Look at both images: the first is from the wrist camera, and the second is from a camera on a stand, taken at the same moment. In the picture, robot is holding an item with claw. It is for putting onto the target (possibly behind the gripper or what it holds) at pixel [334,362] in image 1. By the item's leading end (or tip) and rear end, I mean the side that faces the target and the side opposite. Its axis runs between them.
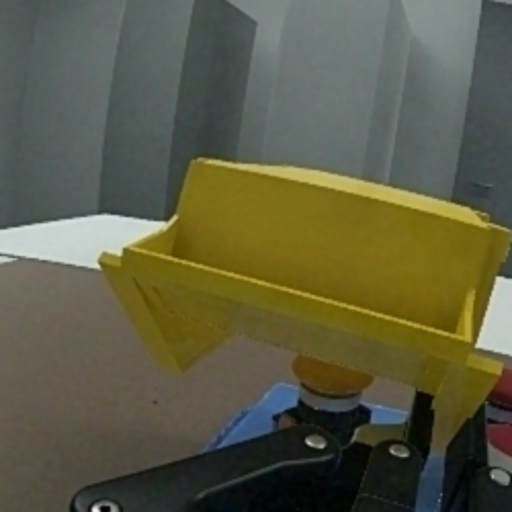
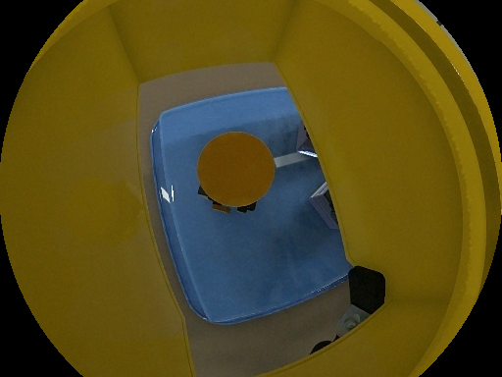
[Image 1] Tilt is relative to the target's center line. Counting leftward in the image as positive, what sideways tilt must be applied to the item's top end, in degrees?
4°

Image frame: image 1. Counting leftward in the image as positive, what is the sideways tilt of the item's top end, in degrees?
-4°

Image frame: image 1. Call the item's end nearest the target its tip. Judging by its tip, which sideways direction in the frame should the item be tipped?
Right

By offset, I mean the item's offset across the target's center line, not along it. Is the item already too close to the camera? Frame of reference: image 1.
No

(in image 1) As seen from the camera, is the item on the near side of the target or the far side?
far
